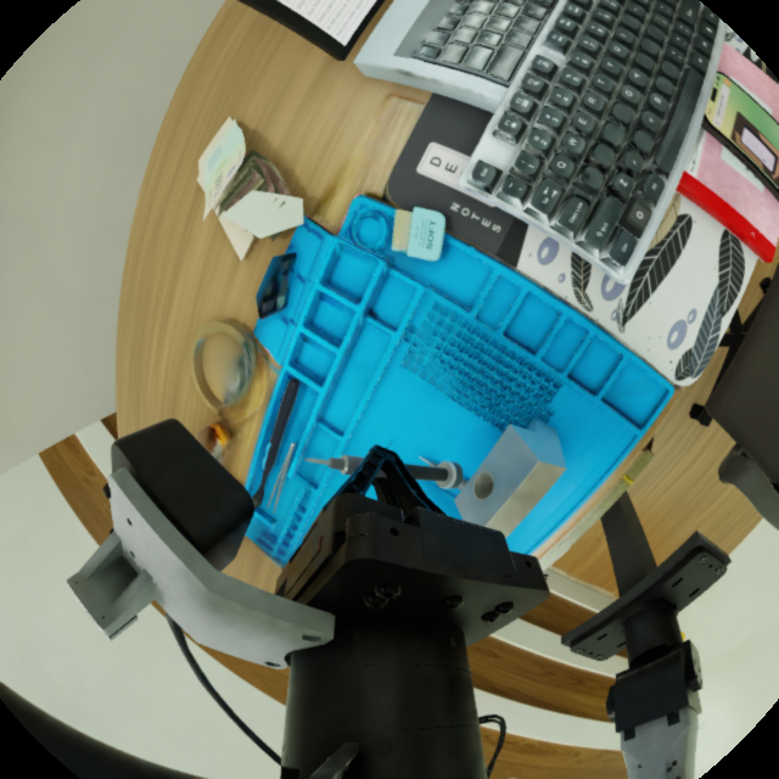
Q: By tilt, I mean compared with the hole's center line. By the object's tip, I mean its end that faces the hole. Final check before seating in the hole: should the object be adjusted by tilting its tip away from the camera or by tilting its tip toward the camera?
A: It should be adjusted by tilting its tip 10° toward the camera.
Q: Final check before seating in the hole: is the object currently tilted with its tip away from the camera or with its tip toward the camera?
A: It is tilted with its tip 10° away from the camera.
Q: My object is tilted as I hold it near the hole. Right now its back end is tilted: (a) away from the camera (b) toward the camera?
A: b
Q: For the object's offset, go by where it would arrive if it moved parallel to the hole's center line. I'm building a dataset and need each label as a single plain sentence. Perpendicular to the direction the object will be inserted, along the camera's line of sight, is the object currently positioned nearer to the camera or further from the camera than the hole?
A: It is positioned nearer to the camera.
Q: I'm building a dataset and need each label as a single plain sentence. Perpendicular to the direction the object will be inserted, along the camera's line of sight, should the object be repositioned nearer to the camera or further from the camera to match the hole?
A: It should be repositioned further from the camera.
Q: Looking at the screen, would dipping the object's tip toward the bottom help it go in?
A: Yes
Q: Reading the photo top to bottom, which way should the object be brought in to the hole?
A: Toward the bottom
